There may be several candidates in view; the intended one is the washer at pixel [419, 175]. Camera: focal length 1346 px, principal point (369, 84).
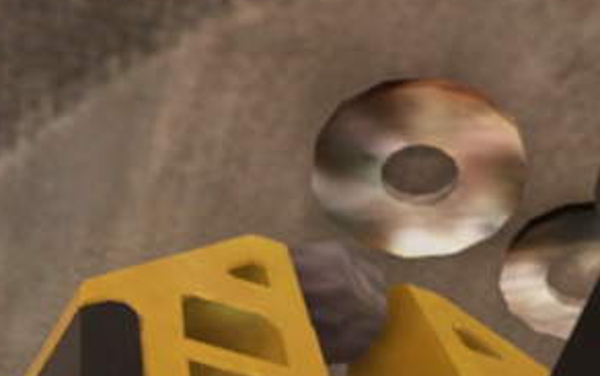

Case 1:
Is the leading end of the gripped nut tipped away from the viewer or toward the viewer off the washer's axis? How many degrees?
6° toward
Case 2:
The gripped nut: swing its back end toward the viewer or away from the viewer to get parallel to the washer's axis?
toward
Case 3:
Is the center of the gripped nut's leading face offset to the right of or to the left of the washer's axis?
left
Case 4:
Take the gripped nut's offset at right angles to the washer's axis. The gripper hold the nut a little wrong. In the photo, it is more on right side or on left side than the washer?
Left side
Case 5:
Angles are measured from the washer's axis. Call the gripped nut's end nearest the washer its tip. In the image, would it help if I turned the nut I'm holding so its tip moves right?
Yes
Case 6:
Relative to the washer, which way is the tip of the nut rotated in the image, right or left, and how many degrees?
Left, 3 degrees
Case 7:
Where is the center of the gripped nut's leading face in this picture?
(314, 284)
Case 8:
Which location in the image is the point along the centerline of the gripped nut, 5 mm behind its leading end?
(315, 316)
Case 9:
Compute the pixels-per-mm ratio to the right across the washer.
7.4
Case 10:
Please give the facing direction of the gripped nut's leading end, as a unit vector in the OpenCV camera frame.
[-0.05, -0.68, 0.74]
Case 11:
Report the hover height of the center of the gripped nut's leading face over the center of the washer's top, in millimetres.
21
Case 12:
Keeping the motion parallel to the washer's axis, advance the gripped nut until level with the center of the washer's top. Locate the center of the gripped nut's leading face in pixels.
(318, 174)
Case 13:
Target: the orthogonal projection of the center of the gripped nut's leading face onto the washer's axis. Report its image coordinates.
(425, 285)
